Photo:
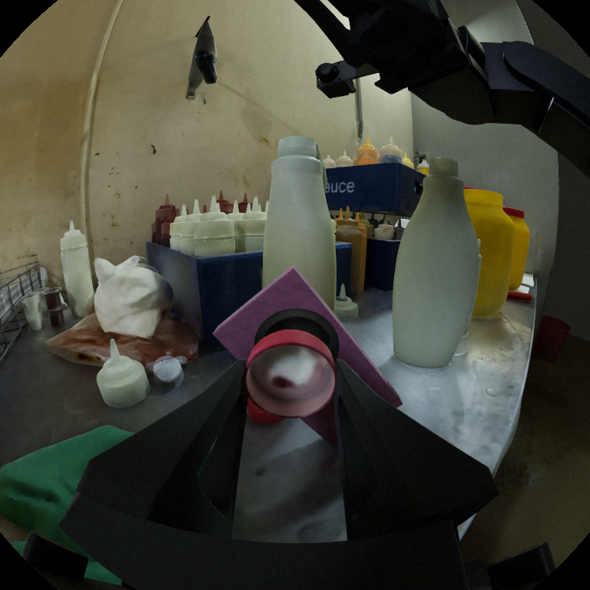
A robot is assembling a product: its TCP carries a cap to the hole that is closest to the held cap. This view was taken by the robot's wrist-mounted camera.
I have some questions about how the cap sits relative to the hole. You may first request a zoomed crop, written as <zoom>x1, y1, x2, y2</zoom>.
<zoom>160, 240, 350, 430</zoom>
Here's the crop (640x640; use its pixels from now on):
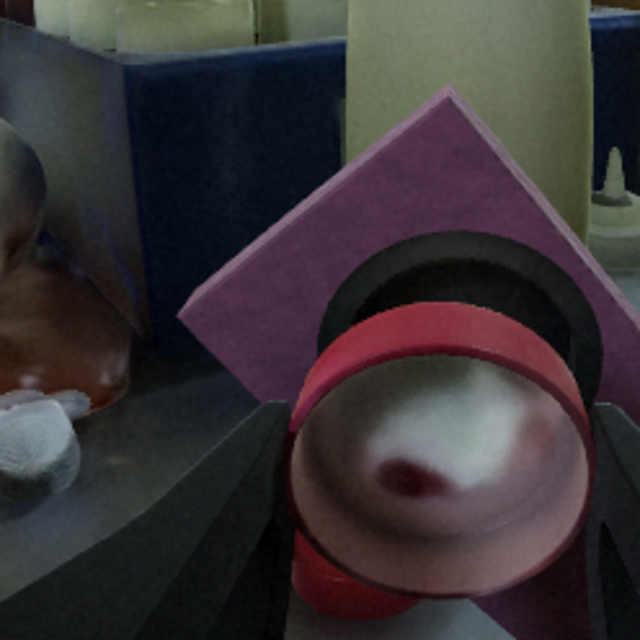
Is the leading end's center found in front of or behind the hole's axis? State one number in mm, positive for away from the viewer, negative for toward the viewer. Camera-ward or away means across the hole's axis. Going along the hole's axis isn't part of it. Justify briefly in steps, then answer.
Leading end at (440, 424), hole at (459, 365)
Gap along the axis ≈ 33.0 mm
Pushed straight in, it lands at (448, 317)
Its miss has a component of 47.1 px toward the viewer
Scale that way ≈ 5.23 px/mm
Offset = 47.1 / 5.23 = 9.0 mm
=> -9.0
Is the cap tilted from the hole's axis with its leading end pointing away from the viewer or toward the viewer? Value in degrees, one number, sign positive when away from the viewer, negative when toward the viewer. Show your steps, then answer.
If it were straight, the cap would be seen about 33° from end-on
It's seen about 32° from end-on
Its tail end leans 33 - 32 = 1° toward the viewer, so its leading end points away from the viewer
=> 1
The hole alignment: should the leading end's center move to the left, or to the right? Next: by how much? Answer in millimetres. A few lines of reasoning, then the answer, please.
Leading end at (440, 424), hole at (459, 365)
Gap along the axis ≈ 33.0 mm
Pushed straight in, it lands at (448, 317)
Its miss has a component of 13.6 px to the left
Scale that way ≈ 5.92 px/mm
Offset = 13.6 / 5.92 = 2.3 mm
=> Right, 2.3 mm
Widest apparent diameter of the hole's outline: 232 px
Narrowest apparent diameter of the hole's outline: 201 px
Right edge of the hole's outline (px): (574, 370)
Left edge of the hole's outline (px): (343, 358)
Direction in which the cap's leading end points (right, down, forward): [0.00, -0.28, 0.96]
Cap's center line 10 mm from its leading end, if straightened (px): (437, 467)
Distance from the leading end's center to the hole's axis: 9.3 mm
